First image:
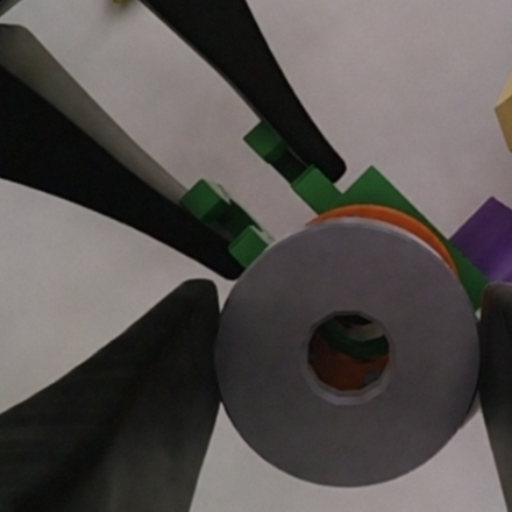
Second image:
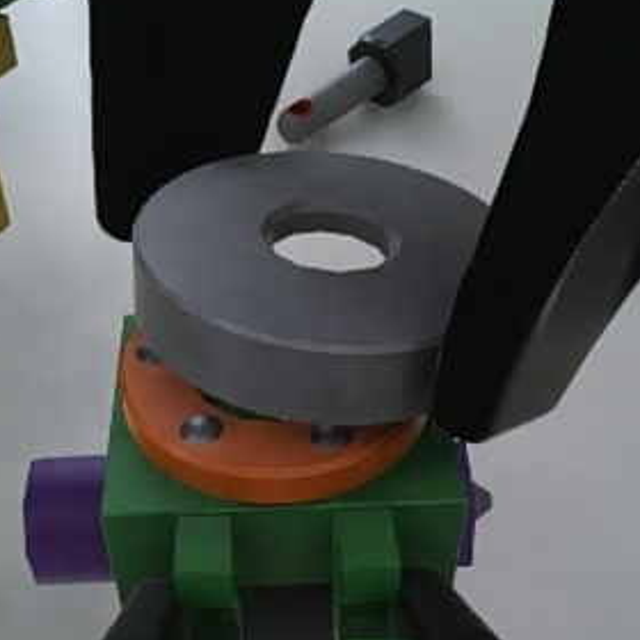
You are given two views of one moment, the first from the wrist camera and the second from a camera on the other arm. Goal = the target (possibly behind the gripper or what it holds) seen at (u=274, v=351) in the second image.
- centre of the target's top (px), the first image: (364, 303)
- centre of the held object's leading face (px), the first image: (349, 339)
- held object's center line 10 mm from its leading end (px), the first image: (348, 356)
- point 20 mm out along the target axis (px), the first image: (365, 317)
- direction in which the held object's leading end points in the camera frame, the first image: [-0.02, -0.05, 1.00]
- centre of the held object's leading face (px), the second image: (322, 307)
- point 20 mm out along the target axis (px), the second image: (268, 219)
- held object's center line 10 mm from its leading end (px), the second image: (330, 237)
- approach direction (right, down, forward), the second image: [0.03, 0.72, 0.69]
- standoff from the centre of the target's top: 5.0 mm
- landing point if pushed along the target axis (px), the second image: (322, 337)
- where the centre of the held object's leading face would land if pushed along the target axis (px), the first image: (349, 335)
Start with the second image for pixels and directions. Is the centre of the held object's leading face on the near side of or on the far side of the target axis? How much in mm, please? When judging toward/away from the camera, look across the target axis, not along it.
2.5 mm to the far side
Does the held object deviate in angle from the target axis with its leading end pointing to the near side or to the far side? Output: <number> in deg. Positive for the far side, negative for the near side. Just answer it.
-6
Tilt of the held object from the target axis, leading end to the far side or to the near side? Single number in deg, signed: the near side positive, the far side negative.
6
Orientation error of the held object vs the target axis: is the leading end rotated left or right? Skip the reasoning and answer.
left
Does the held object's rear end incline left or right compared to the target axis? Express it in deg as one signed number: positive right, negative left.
6
